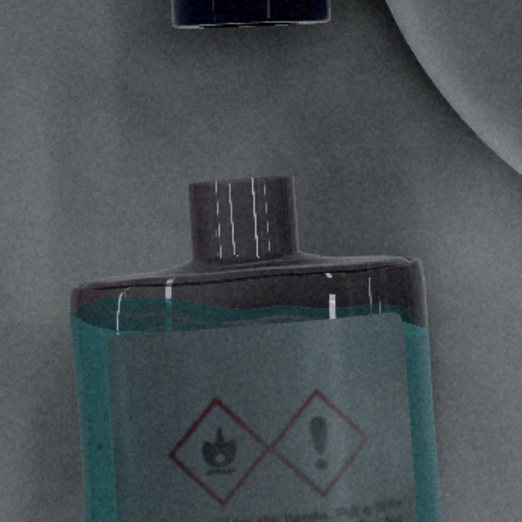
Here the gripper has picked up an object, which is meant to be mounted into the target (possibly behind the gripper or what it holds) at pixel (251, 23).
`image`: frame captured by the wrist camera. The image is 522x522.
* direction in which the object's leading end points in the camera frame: [-0.07, -1.00, 0.05]
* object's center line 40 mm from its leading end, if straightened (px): [257, 456]
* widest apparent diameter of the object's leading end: 107 px
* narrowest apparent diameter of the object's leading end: 4 px
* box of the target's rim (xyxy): [198, 19, 305, 27]
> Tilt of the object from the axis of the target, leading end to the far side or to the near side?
far side
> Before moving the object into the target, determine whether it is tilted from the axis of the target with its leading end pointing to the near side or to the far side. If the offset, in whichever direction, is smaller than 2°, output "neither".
far side
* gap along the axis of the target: 21.9 mm
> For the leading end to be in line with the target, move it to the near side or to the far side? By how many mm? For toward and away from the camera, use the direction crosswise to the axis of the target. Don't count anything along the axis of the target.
Can't tell exactly from this view: somewhere between 13.0 mm to the near side and 9.0 mm to the far side. A closer look or another angle would help.
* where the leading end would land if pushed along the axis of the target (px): [230, 24]
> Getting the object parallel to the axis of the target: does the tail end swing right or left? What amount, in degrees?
left, 0.8°
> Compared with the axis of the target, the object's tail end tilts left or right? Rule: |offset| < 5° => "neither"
neither
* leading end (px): [240, 180]
